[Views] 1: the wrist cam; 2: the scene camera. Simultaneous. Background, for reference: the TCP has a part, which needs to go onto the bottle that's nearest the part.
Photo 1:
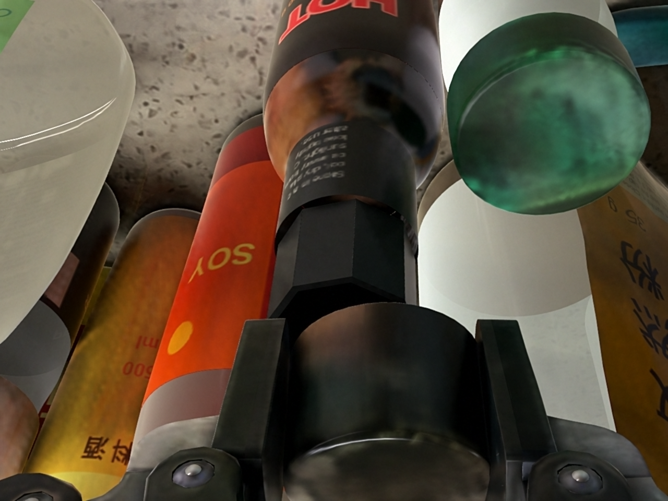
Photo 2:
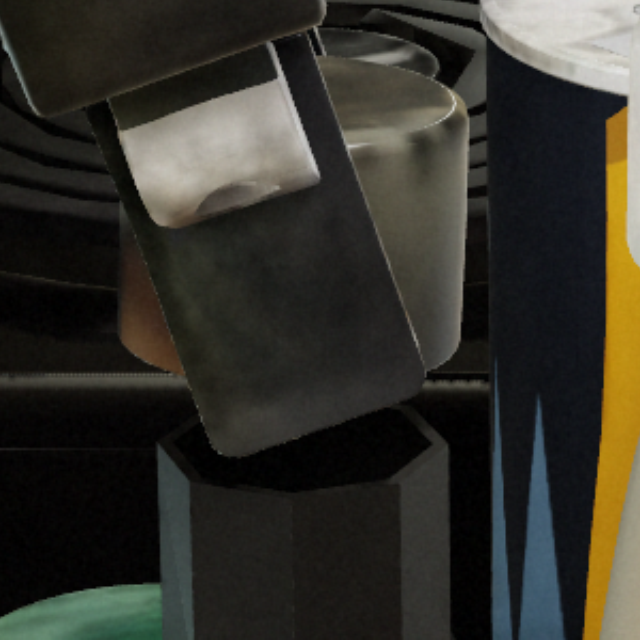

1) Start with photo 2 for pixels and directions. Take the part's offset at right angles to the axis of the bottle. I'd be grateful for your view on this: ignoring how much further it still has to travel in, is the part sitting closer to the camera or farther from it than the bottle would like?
farther
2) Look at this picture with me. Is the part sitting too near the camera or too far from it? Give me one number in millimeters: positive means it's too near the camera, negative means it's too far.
-8 mm
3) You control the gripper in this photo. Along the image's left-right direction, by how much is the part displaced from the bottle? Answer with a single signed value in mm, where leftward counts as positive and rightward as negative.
+1 mm
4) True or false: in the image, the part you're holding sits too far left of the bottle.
True
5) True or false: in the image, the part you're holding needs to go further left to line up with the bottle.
False
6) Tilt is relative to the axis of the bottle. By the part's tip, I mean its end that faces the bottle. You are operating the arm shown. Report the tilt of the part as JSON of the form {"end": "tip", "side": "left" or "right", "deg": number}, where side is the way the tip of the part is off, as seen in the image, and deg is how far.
{"end": "tip", "side": "left", "deg": 4}
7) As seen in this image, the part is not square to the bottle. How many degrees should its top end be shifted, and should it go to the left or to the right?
4 degrees, to the left
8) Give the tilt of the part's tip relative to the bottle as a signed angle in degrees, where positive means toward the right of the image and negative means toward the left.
-4°
